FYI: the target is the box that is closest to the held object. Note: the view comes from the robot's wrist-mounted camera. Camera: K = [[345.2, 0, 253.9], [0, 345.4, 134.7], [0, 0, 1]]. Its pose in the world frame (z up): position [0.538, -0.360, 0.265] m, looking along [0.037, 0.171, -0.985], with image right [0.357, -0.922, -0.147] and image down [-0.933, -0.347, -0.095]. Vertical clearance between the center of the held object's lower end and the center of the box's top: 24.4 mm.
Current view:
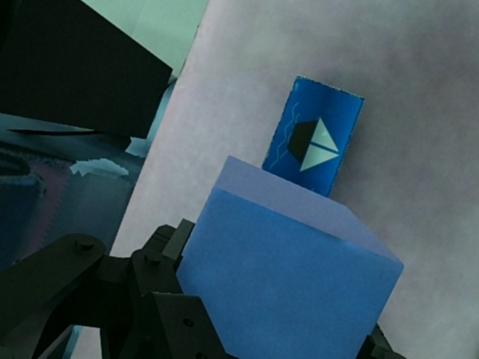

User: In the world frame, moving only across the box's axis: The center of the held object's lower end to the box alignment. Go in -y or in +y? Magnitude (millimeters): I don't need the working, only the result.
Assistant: -y, 5.5 mm
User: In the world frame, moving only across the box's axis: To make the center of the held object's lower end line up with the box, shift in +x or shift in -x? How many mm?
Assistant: -x, 9.0 mm
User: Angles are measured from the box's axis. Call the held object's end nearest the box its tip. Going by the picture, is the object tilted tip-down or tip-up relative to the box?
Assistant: tip-up
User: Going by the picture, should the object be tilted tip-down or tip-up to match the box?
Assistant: tip-down
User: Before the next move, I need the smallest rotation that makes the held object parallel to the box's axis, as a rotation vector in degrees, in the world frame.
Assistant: [-12, 6, 0]
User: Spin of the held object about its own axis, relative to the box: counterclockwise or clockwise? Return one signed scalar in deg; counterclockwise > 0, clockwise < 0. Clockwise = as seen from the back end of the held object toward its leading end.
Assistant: -5.2
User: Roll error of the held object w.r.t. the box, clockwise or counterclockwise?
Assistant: Clockwise
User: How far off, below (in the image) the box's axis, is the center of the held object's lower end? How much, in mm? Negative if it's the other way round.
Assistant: -10.4
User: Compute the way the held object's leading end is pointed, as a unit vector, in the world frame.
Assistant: [0.11, 0.21, -0.97]
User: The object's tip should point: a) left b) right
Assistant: b
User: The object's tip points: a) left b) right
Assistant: a
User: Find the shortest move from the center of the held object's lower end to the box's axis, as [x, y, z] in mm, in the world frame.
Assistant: [-9.0, -5.5, 0.0]
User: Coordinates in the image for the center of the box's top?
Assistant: [269, 247]
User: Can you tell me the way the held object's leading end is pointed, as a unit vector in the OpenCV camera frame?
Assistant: [-0.01, -0.08, 1.00]
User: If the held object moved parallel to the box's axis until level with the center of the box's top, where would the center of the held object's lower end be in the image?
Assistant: [265, 230]
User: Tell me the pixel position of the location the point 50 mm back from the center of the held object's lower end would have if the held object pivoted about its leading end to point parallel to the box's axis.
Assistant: [244, 263]
